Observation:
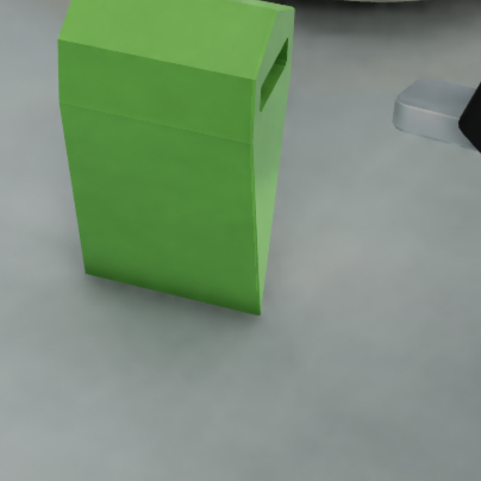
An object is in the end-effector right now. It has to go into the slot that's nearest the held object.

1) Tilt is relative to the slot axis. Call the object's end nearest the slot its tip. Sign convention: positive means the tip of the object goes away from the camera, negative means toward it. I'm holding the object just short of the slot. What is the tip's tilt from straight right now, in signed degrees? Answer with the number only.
8
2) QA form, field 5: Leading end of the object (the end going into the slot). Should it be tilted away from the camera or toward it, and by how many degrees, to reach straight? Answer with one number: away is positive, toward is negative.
-8°
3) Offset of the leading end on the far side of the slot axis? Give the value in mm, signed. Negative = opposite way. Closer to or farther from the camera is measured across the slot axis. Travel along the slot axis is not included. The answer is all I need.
-0.2
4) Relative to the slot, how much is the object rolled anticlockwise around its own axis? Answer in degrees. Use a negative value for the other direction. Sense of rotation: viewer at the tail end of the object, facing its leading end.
-16
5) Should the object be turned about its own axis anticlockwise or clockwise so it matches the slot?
anticlockwise
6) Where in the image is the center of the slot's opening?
(274, 75)
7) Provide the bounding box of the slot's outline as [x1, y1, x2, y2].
[259, 36, 288, 114]
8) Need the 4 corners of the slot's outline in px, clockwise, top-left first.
(288, 36), (286, 63), (259, 114), (261, 86)
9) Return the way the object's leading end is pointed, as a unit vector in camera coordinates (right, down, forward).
[-0.87, -0.25, 0.42]
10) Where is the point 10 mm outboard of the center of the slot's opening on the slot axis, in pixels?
(323, 85)
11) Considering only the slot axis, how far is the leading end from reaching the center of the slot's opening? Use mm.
25.9 mm
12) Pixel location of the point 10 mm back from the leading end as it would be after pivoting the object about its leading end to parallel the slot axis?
(455, 111)
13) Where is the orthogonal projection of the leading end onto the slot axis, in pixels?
(403, 101)
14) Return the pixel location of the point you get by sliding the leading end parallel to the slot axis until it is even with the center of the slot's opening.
(274, 74)
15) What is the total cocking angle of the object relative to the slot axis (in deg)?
8
